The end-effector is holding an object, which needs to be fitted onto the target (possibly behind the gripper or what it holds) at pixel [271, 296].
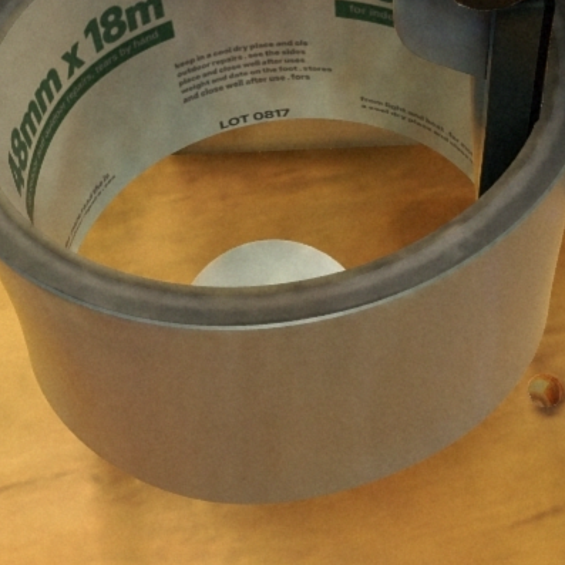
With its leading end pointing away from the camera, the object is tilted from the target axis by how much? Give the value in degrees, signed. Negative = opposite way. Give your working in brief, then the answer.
If it were straight, the object would be seen about 28° from end-on
It's seen about 39° from end-on
Its upper end leans 39 - 28 = 11° further from the camera, so its leading end points nearer to the camera
So: -11
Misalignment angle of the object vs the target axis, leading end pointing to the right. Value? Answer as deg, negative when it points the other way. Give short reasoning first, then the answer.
Leading end at (281, 272)
30 mm back along its center line: (264, 151)
If it were straight, that would be at (277, 179)
The difference has a component of 11.6 px to the left
At about 6.55 px/mm, that's 11.6 / 6.55 = 1.8 mm
Its upper end leans asin(1.8 / 30) = 3° that way, so its leading end points to the right
So: 3
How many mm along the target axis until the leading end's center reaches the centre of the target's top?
9.9 mm
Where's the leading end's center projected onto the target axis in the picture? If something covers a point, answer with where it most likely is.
(270, 270)
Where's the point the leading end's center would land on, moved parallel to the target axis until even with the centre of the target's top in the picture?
(282, 297)
